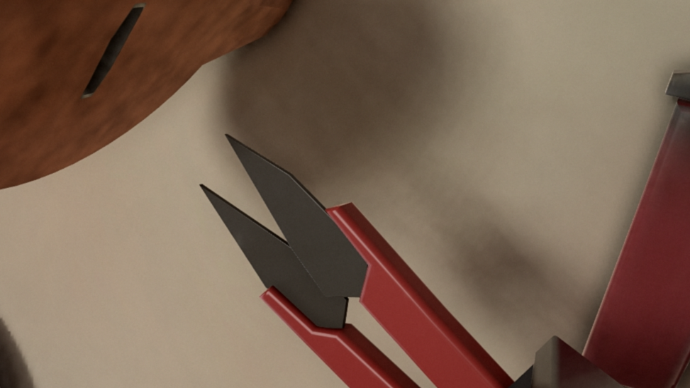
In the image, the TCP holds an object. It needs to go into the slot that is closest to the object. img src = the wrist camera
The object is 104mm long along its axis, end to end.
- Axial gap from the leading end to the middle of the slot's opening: 22 mm
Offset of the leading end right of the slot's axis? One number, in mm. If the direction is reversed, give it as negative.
0
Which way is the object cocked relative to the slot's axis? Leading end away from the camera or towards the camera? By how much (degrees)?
13.7° away
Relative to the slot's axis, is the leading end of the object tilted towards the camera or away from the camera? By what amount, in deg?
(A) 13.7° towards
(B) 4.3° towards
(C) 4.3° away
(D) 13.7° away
D
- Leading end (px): (212, 159)
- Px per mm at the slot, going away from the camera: 2.9
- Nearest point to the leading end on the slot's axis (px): (206, 154)
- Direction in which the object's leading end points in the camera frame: [-0.69, -0.71, 0.16]
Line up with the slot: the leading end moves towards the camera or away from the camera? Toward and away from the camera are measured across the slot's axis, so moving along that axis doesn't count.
Towards
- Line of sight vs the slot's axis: 65.8°
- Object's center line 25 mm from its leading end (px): (307, 260)
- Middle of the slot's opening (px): (111, 53)
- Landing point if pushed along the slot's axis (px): (124, 64)
